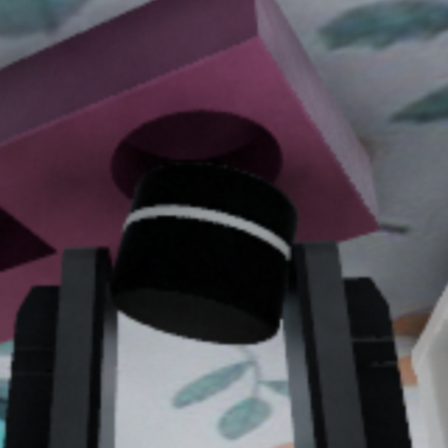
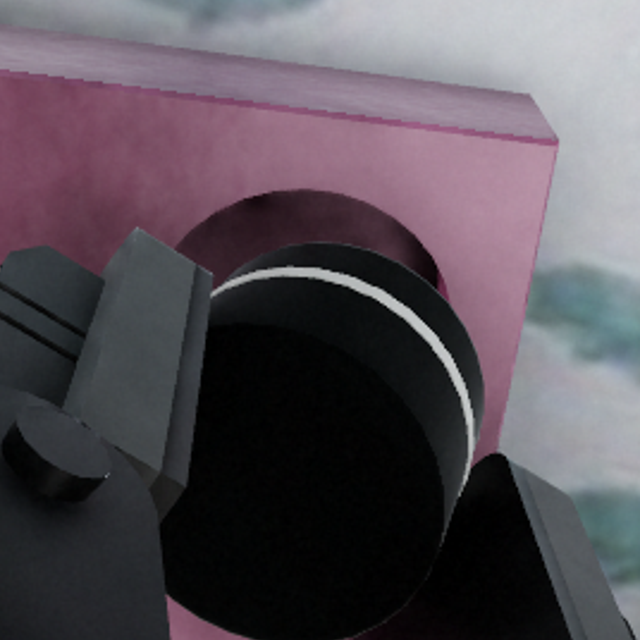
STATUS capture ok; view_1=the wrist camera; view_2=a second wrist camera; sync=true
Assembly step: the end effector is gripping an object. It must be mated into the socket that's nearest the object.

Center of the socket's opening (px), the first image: [196, 167]
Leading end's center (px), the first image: [218, 197]
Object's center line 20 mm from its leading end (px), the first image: [192, 312]
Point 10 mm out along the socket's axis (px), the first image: [199, 216]
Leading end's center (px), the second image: [341, 376]
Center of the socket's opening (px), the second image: [300, 334]
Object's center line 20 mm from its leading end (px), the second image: [267, 491]
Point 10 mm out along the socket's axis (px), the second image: [302, 383]
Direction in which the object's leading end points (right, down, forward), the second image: [0.23, -0.32, 0.92]
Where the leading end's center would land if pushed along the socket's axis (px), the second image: [337, 340]
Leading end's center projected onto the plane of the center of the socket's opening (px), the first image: [216, 161]

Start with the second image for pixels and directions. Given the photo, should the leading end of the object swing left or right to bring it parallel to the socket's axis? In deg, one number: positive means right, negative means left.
-19

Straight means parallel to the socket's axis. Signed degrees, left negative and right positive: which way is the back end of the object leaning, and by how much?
-19°

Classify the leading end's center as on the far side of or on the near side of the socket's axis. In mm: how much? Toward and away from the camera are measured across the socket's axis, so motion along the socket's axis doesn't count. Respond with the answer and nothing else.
Far side, 0.9 mm

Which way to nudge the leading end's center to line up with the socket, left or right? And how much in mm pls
Left, 3.5 mm

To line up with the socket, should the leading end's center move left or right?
Left

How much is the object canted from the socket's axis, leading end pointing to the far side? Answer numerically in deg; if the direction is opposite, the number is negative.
1
